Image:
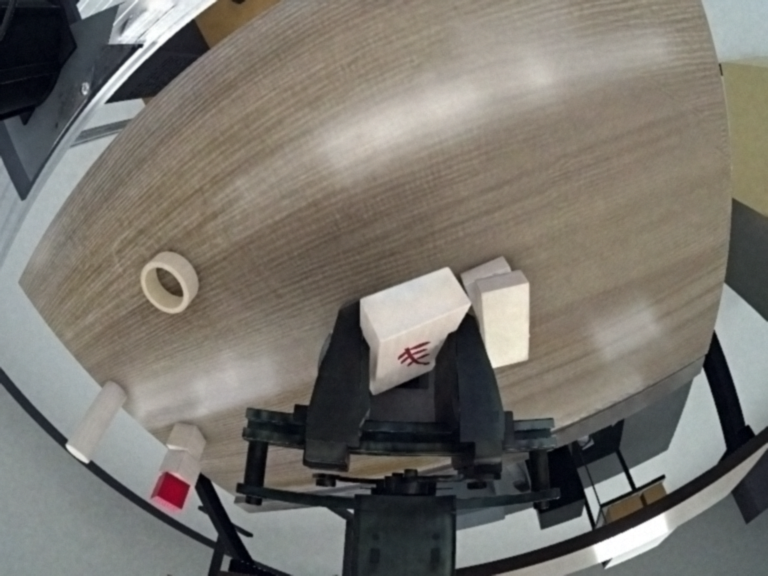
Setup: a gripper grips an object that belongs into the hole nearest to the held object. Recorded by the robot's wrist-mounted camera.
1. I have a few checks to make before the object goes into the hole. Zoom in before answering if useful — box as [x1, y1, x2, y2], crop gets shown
[310, 270, 470, 430]
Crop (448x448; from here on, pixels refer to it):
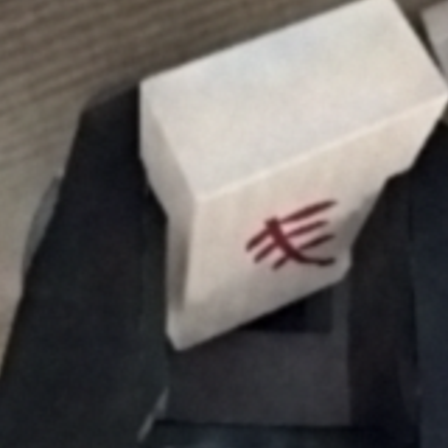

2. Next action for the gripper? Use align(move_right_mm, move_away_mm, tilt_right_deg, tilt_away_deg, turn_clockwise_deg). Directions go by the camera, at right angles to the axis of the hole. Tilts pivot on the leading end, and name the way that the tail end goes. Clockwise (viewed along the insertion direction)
align(-2.0, 0.3, 0, 1, 28)

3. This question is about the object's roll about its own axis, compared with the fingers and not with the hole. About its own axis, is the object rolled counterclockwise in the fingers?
Yes

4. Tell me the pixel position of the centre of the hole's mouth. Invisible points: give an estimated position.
x=230, y=274

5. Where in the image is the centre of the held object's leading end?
x=242, y=276

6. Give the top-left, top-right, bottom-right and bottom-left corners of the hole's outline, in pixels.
x=130, y=214, x=332, y=227, x=332, y=334, x=121, y=322

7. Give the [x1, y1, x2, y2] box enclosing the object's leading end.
[138, 202, 344, 353]

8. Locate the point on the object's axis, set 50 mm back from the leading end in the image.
x=285, y=134

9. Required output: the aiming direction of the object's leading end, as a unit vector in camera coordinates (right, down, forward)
[-0.06, 0.52, 0.85]

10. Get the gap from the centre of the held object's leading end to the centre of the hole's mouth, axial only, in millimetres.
1.7 mm

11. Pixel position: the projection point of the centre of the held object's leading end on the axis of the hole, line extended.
x=231, y=271

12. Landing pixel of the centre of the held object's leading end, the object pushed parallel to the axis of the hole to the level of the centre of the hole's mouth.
x=241, y=279

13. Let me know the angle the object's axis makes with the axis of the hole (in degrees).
1°
